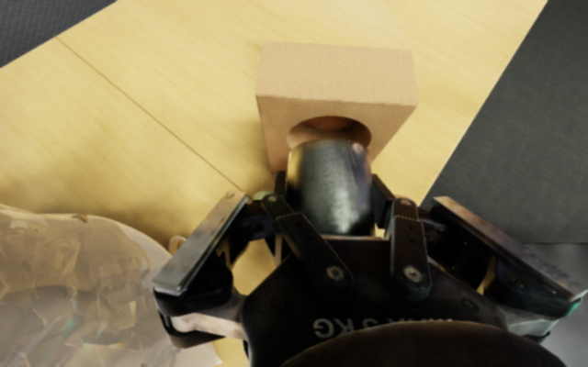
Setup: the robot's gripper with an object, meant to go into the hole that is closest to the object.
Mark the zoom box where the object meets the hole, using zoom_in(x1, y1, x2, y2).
zoom_in(240, 100, 410, 270)
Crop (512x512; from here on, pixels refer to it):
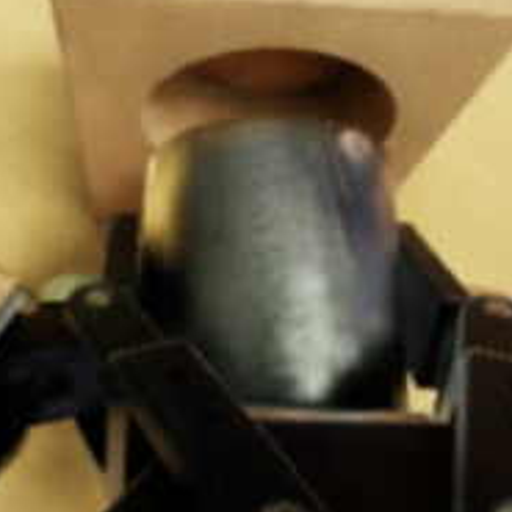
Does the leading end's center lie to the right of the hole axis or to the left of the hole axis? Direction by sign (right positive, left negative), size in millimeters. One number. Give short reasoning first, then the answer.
Leading end at (267, 162), hole at (265, 126)
Gap along the axis ≈ 8.1 mm
Pushed straight in, it lands at (267, 132)
Its miss has a component of 2.2 px right
Scale that way ≈ 4.2 px/mm
Offset = 2.2 / 4.2 = 0.5 mm
Answer: 0.5
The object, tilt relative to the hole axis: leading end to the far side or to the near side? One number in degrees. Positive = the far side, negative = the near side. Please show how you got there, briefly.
If it were straight, the object would be seen about 63° from end-on
It's seen about 69° from end-on
Its tail end leans 69 - 63 = 6° to the far side, so its leading end points to the near side
Answer: -6
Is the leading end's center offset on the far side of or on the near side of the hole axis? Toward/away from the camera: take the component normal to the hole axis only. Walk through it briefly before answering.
Leading end at (267, 162), hole at (265, 126)
Gap along the axis ≈ 8.1 mm
Pushed straight in, it lands at (267, 132)
Its miss has a component of 6.5 px to the far side
Scale that way ≈ 2.11 px/mm
Offset = 6.5 / 2.11 = 3.1 mm
Answer: Far side
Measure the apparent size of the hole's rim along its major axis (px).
255 px
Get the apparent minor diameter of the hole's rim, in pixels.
133 px
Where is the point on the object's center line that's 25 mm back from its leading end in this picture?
(266, 264)
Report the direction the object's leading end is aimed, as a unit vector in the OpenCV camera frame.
[0.05, -0.97, 0.24]
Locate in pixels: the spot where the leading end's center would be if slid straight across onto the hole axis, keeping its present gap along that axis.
(265, 156)
